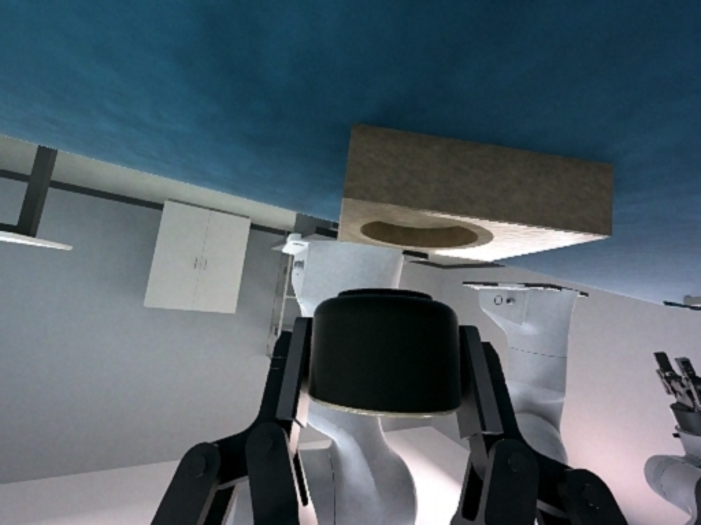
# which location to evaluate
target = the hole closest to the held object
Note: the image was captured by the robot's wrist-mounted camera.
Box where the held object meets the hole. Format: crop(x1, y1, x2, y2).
crop(230, 70, 610, 450)
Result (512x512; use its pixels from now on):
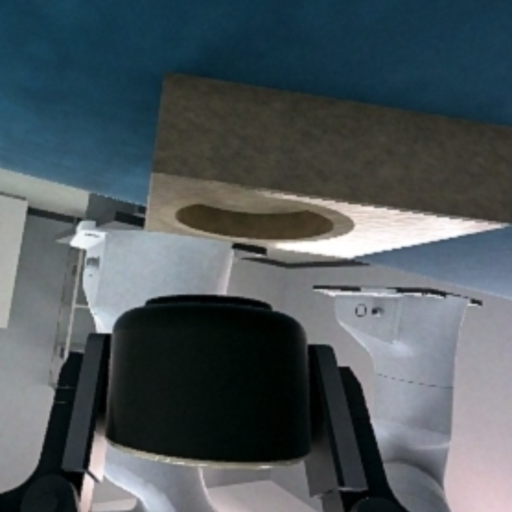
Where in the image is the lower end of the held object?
[207, 306]
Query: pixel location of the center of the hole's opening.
[250, 224]
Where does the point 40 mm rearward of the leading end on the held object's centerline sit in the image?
[204, 443]
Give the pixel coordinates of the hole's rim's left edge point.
[175, 217]
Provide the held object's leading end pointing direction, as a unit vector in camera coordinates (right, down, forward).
[0.05, -0.96, 0.27]
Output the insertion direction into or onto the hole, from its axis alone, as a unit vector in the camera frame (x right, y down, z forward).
[0.12, -0.99, 0.11]
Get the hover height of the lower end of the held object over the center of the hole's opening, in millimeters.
35.0 mm
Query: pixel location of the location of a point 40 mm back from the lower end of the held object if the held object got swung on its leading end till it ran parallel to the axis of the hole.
[192, 436]
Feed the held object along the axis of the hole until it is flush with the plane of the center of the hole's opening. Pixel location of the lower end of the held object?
[218, 199]
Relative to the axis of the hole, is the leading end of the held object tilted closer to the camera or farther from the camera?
Farther
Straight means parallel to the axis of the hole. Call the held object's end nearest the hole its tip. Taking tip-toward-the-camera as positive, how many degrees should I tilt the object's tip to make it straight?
8 degrees
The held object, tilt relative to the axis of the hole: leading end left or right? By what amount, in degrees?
Left, 6°
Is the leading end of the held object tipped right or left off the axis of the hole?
Left
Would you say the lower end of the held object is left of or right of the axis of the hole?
Left
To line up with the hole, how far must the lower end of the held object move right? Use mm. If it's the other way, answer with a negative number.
12.1
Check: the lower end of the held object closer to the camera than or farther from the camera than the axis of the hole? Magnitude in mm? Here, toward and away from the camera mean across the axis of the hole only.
Can't tell exactly from this view: somewhere between 41.0 mm closer and 27.0 mm closer. A closer look or another angle would help.
